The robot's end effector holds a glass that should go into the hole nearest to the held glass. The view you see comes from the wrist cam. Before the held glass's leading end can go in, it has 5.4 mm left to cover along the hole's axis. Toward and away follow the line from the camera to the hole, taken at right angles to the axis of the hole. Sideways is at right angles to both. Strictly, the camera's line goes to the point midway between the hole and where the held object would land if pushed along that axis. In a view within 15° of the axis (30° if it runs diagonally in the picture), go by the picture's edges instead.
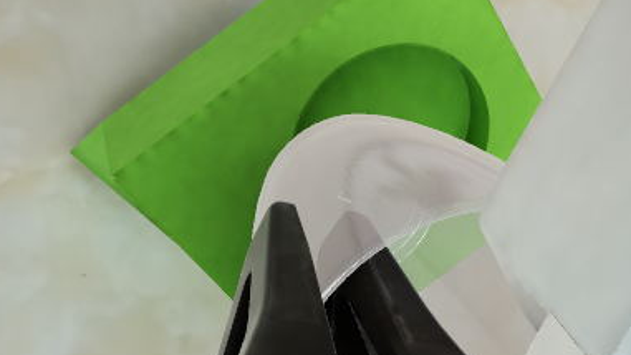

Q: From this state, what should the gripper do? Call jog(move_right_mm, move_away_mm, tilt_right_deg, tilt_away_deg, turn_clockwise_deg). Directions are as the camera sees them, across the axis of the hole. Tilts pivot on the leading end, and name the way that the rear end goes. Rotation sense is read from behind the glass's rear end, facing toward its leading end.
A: jog(18.1, -0.8, 0, 3, 0)
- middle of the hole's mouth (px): [393, 146]
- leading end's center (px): [348, 198]
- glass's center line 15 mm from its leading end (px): [364, 222]
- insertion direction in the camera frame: [-0.31, -0.46, 0.83]
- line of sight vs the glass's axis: 30 deg
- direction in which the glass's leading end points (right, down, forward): [-0.28, -0.43, 0.86]
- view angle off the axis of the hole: 32 deg
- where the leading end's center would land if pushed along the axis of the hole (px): [342, 189]
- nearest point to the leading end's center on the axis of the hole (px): [400, 154]
